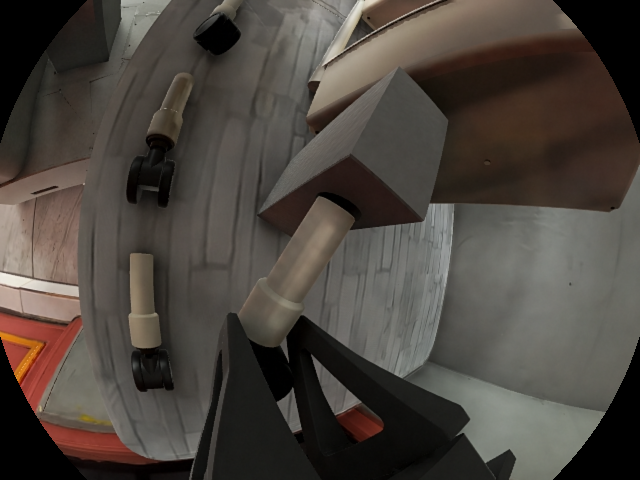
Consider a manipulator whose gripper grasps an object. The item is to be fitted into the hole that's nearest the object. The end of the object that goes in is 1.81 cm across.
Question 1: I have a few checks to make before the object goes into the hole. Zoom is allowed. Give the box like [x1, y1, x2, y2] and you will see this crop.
[170, 80, 510, 420]
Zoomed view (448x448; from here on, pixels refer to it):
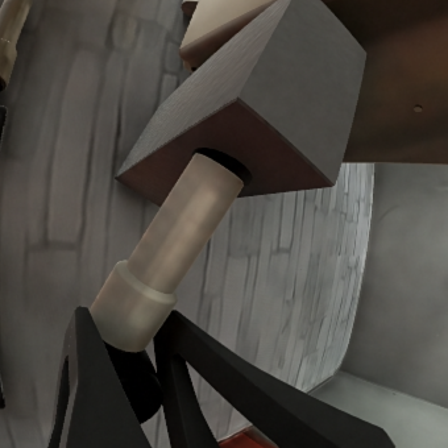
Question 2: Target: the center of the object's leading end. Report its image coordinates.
[220, 168]
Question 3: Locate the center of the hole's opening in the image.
[221, 167]
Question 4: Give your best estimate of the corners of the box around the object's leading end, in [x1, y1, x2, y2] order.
[195, 152, 244, 184]
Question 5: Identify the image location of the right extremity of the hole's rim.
[251, 183]
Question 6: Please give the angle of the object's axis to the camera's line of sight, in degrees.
83
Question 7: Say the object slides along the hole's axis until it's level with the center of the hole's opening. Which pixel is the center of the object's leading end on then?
[225, 157]
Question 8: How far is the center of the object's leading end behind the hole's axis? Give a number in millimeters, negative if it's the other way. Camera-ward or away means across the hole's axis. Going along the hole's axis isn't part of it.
-7.5
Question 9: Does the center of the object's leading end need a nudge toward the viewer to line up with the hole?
No
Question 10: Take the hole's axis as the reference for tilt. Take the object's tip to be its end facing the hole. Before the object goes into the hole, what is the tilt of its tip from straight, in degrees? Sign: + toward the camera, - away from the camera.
+16°
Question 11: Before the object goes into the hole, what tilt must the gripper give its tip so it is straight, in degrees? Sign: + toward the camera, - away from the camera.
-16°
